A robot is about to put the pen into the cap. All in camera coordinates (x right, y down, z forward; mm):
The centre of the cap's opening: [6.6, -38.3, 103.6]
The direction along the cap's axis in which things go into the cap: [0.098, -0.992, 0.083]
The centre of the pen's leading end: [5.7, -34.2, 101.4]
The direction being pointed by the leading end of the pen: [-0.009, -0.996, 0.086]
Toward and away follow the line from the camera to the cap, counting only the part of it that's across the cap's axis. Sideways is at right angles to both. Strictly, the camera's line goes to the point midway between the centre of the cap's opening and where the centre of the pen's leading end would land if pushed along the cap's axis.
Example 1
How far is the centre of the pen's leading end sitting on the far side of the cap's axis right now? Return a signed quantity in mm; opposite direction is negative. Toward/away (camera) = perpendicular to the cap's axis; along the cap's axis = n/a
-1.9
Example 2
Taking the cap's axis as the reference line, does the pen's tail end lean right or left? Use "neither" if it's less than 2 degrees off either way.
Right
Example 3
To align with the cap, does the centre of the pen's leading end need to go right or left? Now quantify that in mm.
0.5 mm right
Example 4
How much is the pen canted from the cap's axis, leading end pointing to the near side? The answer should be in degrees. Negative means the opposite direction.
0
